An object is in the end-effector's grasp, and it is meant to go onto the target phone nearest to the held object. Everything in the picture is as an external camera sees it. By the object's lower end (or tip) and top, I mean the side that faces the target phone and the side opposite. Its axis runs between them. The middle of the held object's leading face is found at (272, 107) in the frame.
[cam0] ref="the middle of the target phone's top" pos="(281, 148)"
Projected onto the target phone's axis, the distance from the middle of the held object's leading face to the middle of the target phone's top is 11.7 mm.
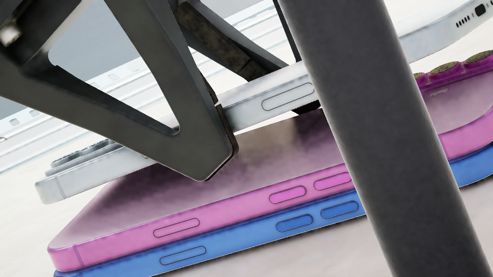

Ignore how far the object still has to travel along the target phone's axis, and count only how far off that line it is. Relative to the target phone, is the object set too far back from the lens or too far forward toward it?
Too far back from the lens, 5.2 mm.
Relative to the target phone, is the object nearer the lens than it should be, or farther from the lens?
Farther
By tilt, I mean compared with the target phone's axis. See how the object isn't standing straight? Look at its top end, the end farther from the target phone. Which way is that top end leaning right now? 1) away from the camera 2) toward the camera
1
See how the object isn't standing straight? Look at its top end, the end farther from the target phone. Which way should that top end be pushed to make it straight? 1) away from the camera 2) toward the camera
2
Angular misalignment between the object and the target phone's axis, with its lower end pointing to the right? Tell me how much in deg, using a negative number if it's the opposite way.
1
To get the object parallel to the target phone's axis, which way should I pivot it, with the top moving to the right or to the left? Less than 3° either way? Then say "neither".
neither
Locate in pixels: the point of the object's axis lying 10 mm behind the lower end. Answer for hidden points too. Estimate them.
(259, 77)
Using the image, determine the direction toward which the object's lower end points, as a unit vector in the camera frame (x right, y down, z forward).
[0.40, 0.91, 0.08]
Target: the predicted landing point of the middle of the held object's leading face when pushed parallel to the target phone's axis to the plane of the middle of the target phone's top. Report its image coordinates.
(287, 141)
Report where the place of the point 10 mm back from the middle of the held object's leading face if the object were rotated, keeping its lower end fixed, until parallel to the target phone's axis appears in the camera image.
(260, 77)
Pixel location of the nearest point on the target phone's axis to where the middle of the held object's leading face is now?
(266, 114)
